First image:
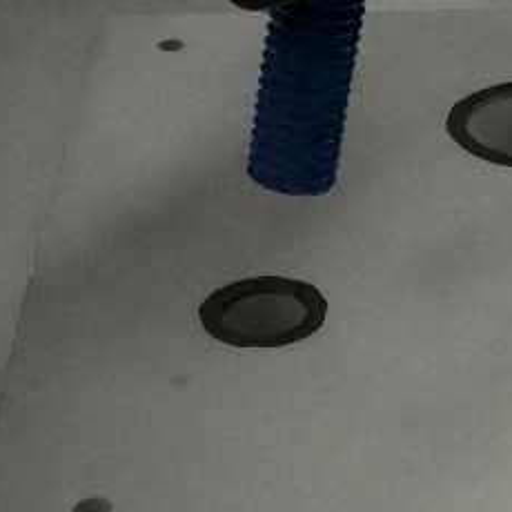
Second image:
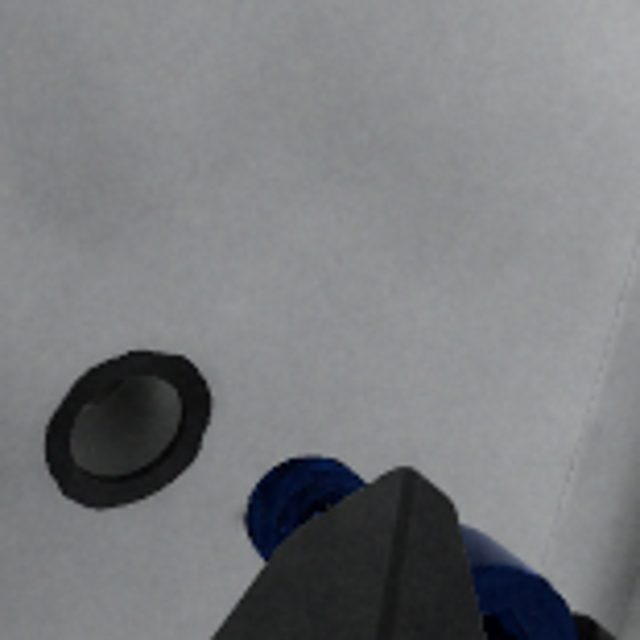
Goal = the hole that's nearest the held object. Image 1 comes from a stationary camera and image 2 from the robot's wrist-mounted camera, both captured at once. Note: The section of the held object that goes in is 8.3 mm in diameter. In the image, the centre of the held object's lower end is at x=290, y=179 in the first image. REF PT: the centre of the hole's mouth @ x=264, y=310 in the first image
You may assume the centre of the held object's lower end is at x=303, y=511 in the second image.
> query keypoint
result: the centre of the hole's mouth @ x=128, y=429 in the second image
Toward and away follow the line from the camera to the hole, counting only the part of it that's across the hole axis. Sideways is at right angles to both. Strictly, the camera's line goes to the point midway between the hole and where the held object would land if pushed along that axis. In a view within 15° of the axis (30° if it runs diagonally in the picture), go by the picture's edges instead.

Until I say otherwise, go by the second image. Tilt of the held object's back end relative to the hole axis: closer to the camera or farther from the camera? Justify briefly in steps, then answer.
If it were straight, the held object would be seen about 42° from end-on
It's seen about 29° from end-on
Its back end leans 42 - 29 = 13° closer to the camera, so its leading end points farther from the camera
=> closer

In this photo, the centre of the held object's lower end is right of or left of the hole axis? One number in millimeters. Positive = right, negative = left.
6.1

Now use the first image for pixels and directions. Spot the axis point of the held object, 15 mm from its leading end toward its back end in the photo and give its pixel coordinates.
x=315, y=30

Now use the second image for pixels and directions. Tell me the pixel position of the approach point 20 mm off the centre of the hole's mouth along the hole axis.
x=243, y=584

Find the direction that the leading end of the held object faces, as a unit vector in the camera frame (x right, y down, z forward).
[-0.37, -0.24, 0.90]

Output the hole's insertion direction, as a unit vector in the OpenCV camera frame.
[-0.42, -0.46, 0.78]

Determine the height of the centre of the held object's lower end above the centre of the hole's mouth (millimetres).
18.2 mm

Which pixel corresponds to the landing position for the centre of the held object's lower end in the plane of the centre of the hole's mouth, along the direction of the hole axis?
x=195, y=375

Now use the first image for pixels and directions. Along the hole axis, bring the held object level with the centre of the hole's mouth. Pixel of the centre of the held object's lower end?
x=306, y=333

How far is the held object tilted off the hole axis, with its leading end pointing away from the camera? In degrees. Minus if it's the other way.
-5

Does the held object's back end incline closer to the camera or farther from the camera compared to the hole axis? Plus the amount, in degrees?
farther, 5 degrees

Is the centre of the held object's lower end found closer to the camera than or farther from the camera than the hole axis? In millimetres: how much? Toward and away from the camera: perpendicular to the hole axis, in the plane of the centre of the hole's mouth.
closer, 4.6 mm

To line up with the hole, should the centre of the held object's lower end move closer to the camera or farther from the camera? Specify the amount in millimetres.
farther, 4.6 mm
